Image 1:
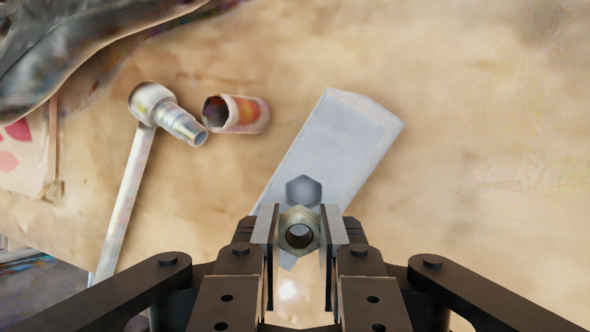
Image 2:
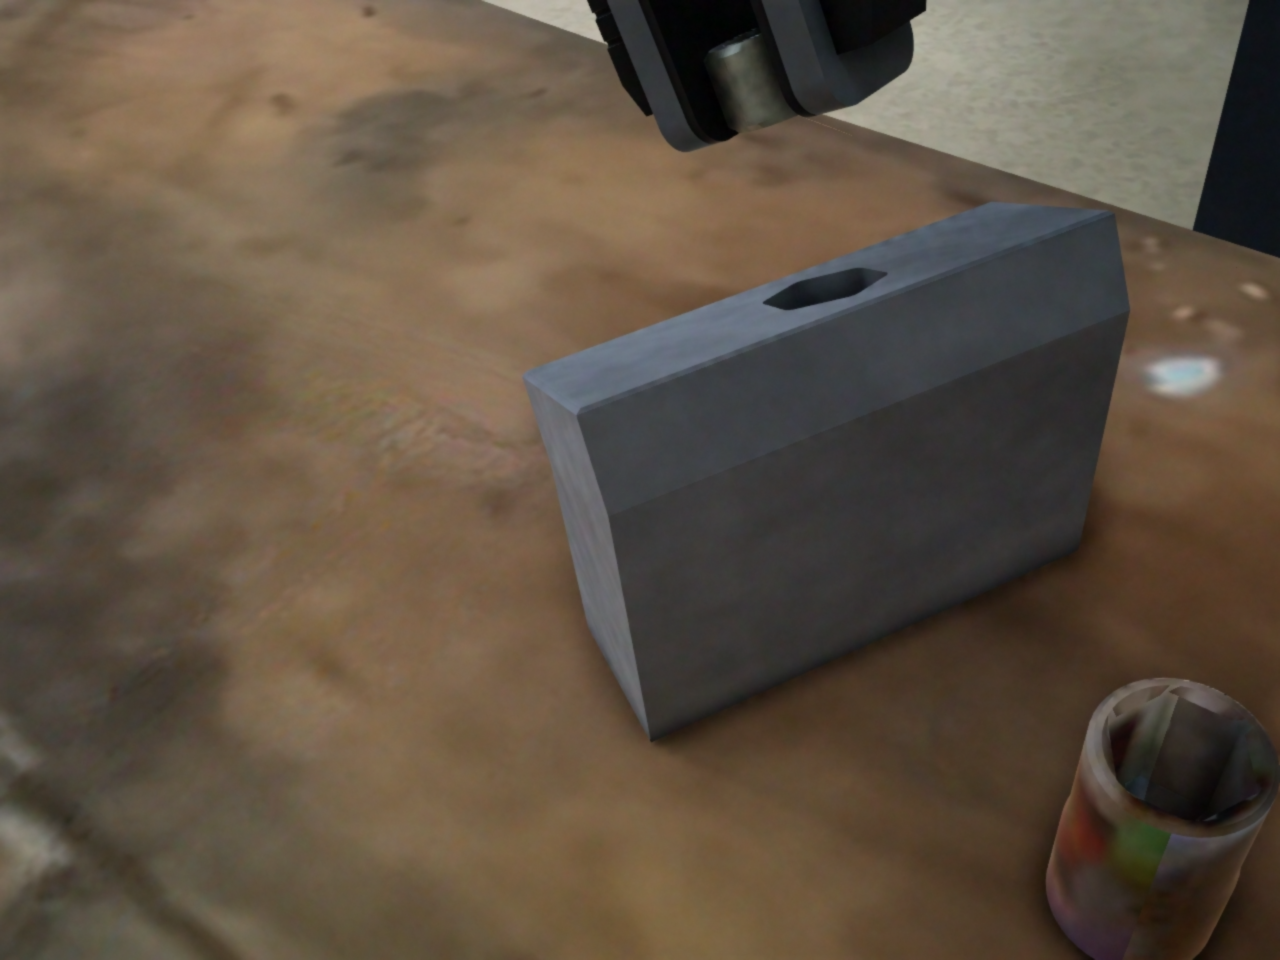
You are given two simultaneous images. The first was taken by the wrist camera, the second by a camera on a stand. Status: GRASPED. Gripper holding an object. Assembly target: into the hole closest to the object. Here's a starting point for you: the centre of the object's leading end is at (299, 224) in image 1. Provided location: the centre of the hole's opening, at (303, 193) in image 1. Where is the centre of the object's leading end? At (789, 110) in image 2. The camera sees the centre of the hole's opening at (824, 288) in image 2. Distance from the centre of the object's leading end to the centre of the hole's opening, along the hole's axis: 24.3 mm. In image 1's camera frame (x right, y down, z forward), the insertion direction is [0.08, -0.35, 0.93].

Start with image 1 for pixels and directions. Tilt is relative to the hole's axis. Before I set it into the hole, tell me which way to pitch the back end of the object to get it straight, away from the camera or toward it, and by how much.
Away from the camera by 5.6°
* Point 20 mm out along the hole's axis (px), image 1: (300, 215)
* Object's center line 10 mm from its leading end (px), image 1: (299, 235)
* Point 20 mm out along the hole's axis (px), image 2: (790, 145)
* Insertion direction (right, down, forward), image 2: [0.27, 0.90, 0.33]
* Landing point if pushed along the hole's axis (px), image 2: (830, 284)
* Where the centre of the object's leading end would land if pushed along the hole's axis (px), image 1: (303, 197)
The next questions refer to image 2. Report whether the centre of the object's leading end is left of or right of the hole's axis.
Right
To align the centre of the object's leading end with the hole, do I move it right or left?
Left
